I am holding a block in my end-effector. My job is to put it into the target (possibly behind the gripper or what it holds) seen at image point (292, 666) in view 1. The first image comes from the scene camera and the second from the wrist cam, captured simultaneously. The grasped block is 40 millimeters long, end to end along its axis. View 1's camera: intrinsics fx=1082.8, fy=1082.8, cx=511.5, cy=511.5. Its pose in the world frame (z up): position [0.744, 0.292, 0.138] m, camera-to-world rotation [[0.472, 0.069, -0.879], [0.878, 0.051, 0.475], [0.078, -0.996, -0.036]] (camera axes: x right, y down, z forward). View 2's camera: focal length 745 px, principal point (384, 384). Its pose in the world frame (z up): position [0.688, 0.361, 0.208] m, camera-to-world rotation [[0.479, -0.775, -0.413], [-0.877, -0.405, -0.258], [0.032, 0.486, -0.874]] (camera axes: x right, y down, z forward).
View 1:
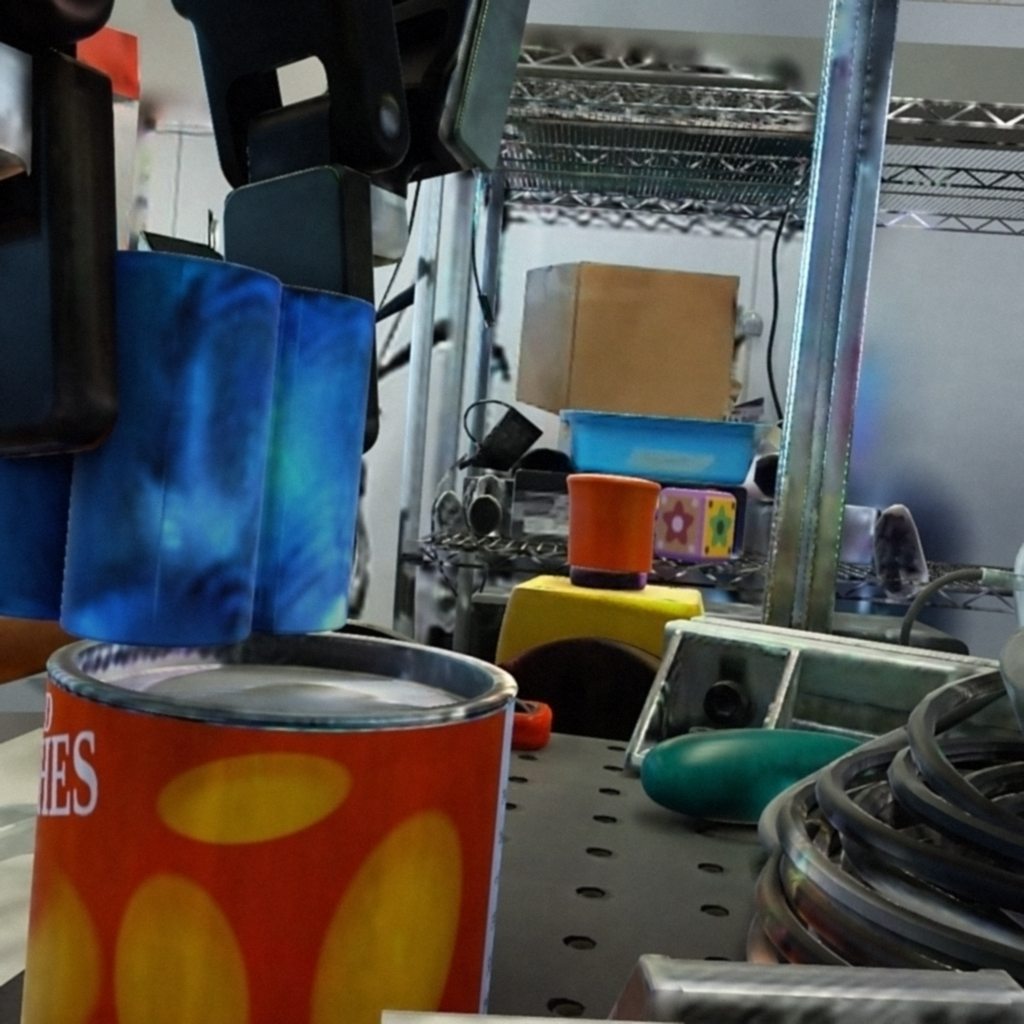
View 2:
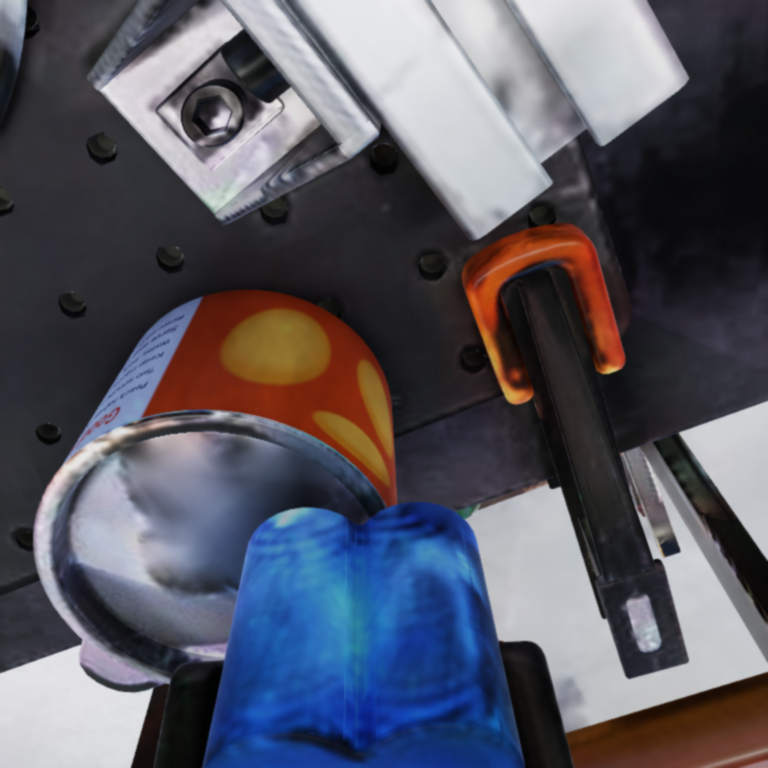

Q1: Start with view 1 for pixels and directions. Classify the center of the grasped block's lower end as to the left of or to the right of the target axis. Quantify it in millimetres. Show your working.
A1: Leading end at (164, 613), target at (292, 666)
Gap along the axis ≈ 9.8 mm
Pushed straight in, it lands at (159, 693)
Its miss has a component of 130.7 px to the left
Scale that way ≈ 7.8 px/mm
Offset = 130.7 / 7.8 = 16.8 mm
=> Left, 16.8 mm

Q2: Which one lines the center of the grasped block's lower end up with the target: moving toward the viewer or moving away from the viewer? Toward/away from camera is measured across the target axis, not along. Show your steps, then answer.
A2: View 1: leading end at (164, 613), target at (292, 666)
View 2: leading end at (365, 593), target at (219, 569)
Let g be the gap along the axis, d the offset away from view 1's camera, and s the offset to the right in view 1
s ≈ -16.8 mm
In view 1 it looks 5.7 mm out along the axis: 0.98 g + 0.19 d + 0.01 s = 5.7
In view 2 it looks -0.3 mm out along the axis: 0.69 g + 0.64 d - 0.33 s = -0.3
Solving: g = 9.8 mm, d = -19.7 mm
=> Away

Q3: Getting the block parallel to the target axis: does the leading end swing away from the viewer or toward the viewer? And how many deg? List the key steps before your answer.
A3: Leading end at (164, 613)
30 mm back along its center line: (185, 366)
If it were straight, that would be at (180, 365)
The difference has a component of 0.4 px toward the viewer
At about 0.8 px/mm, that's 0.4 / 0.8 = 0.5 mm
Its back end leans asin(0.5 / 30) = 1° that way, so its leading end points away from the viewer
=> Toward, 1 deg

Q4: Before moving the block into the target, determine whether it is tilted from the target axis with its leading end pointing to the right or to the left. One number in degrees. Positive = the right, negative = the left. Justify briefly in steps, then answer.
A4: Leading end at (164, 613)
30 mm back along its center line: (185, 366)
If it were straight, that would be at (180, 365)
The difference has a component of 5.0 px to the right
At about 8.72 px/mm, that's 5.0 / 8.72 = 0.6 mm
Its back end leans asin(0.6 / 30) = 1° that way, so its leading end points to the left
=> -1

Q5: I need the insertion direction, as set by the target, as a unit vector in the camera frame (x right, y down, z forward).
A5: [-0.08, 1.00, 0.04]

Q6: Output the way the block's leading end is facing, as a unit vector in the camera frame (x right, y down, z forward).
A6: [-0.10, 0.99, 0.05]

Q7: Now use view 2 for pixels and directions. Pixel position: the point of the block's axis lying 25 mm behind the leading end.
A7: (366, 724)

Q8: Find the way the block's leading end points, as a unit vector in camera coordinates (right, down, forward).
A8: [-0.03, -0.46, 0.89]

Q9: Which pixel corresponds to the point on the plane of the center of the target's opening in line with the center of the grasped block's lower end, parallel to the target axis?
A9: (364, 552)

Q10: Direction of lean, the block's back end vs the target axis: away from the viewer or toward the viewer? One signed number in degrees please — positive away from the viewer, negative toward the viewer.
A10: -1
